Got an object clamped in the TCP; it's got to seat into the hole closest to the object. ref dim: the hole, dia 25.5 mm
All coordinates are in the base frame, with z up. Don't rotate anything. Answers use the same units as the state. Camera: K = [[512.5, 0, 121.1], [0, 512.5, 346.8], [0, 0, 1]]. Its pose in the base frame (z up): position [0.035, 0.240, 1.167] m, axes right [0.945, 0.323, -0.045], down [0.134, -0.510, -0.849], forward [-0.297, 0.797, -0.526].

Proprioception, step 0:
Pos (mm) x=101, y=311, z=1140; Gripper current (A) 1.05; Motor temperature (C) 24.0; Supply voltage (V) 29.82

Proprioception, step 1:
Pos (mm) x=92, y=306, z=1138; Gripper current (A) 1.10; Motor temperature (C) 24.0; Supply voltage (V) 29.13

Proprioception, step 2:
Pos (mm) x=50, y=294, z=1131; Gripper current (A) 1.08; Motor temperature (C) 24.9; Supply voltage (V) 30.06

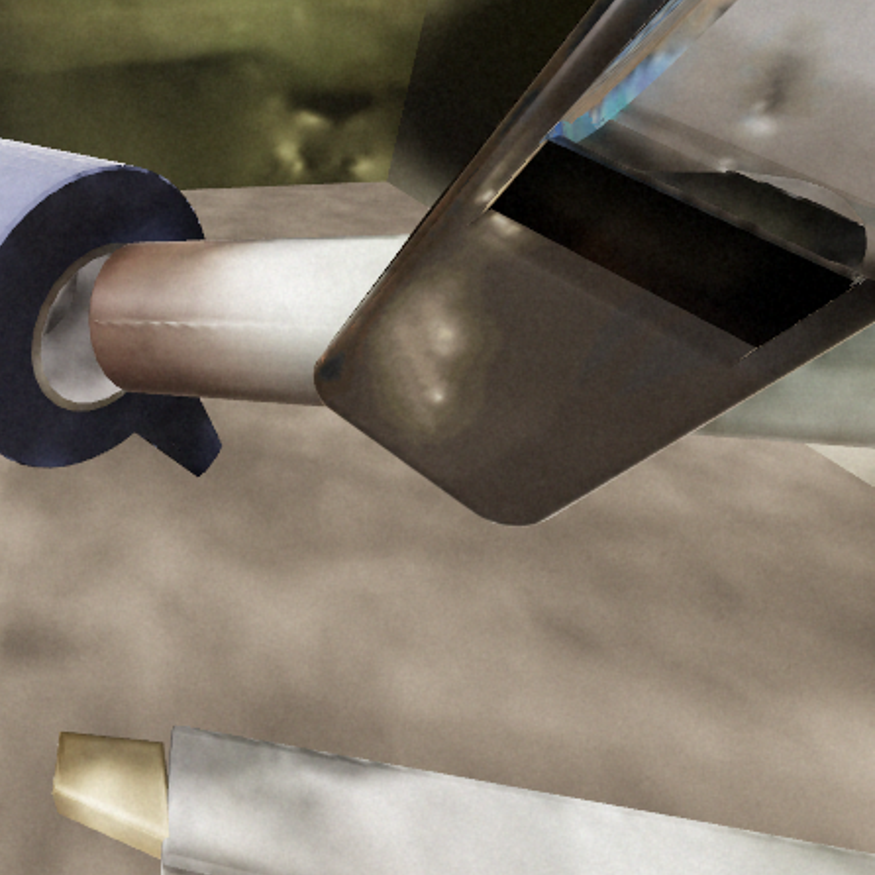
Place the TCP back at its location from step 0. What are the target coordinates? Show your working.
Now at x=50, y=294, z=1131
Move by x=51, y=17, z=9
x: 50 + 51 = 101
y: 294 + 17 = 311
z: 1131 + 9 = 1140
So: x=101, y=311, z=1140

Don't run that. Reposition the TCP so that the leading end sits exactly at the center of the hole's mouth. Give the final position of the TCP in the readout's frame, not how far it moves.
x=45, y=294, z=1128
